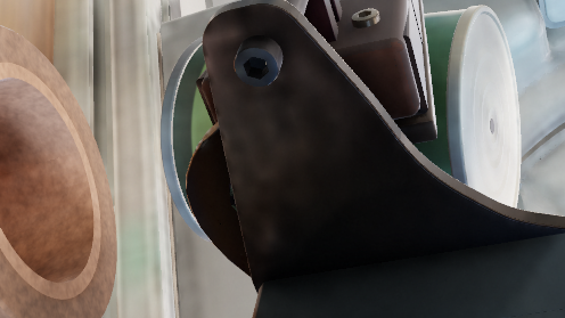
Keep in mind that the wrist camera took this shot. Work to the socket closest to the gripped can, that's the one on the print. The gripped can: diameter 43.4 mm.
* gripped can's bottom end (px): x=223, y=138
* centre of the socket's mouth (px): x=41, y=179
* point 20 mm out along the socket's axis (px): x=130, y=152
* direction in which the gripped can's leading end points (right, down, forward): [-0.92, 0.05, 0.39]
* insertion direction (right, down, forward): [-0.95, 0.29, 0.08]
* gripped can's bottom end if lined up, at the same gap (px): x=219, y=125
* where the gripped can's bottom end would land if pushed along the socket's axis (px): x=45, y=192
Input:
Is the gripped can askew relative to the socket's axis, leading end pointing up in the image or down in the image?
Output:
up
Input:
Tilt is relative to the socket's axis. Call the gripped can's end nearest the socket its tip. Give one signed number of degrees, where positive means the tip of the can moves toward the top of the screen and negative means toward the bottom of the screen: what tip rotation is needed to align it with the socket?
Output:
-12
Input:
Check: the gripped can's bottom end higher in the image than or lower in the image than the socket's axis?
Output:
lower
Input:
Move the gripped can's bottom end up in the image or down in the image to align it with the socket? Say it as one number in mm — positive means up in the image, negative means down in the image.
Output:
+3
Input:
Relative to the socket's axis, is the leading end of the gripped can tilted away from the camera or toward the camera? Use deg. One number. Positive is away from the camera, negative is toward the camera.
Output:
+19
